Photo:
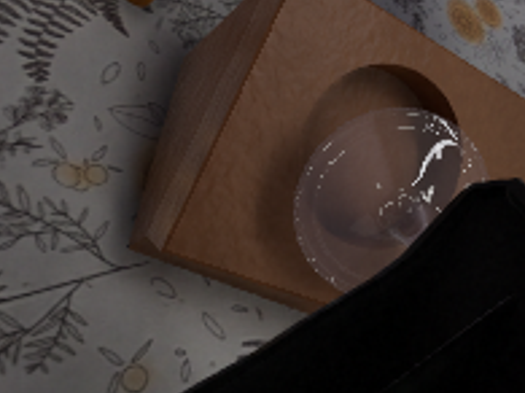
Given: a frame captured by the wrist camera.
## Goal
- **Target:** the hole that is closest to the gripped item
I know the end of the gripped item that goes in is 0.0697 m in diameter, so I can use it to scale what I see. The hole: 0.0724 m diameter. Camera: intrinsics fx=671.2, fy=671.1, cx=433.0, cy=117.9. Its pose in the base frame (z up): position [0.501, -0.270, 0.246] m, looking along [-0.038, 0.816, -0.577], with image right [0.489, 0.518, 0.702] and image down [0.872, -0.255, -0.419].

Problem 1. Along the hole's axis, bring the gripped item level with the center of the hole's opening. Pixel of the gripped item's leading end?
(361, 195)

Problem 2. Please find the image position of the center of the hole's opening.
(386, 156)

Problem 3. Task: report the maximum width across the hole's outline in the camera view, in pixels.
186 px

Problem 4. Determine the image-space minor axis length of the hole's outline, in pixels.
163 px

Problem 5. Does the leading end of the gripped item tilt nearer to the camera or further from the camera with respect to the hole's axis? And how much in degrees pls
Further, 12°

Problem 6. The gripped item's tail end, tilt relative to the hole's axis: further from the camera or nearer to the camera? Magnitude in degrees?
Nearer, 12°

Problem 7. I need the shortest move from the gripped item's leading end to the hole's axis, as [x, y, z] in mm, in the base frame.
[-8.3, 12.7, 9.4]

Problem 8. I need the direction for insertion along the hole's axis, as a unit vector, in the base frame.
[-0.32, 0.42, -0.85]

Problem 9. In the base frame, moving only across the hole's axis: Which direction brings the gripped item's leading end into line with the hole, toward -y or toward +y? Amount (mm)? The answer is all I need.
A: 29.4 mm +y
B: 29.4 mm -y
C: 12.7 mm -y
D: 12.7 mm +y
D

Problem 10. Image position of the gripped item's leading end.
(394, 204)

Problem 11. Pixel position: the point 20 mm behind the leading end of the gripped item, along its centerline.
(409, 225)

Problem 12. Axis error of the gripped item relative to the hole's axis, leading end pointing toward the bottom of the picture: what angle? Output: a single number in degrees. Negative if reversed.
-14

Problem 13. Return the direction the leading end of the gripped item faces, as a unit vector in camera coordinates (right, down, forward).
[-0.29, -0.21, 0.93]

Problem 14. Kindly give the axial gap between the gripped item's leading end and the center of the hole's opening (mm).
26.5 mm

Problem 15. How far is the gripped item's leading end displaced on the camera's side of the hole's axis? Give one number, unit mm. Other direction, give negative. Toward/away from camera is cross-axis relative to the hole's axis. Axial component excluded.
6.7

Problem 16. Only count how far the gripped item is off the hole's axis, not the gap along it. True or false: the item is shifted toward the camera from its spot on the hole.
True

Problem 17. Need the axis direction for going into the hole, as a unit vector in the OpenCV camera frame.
[-0.54, -0.03, 0.84]

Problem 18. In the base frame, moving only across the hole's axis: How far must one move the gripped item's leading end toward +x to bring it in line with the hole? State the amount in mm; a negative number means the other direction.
-8.3
